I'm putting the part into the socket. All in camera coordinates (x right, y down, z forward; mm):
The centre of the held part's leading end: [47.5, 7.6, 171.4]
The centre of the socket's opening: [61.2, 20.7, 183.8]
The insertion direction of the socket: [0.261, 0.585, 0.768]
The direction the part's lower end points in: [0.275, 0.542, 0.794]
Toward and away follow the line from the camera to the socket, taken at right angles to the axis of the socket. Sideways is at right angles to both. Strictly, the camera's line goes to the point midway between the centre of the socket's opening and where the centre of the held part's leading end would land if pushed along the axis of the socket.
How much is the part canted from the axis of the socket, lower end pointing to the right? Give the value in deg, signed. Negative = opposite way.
0
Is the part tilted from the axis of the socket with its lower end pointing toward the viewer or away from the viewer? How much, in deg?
3° away
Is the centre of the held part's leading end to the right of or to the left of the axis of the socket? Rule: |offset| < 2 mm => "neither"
left
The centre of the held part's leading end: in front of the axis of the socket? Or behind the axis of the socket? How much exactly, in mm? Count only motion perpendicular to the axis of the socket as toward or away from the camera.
2 mm behind
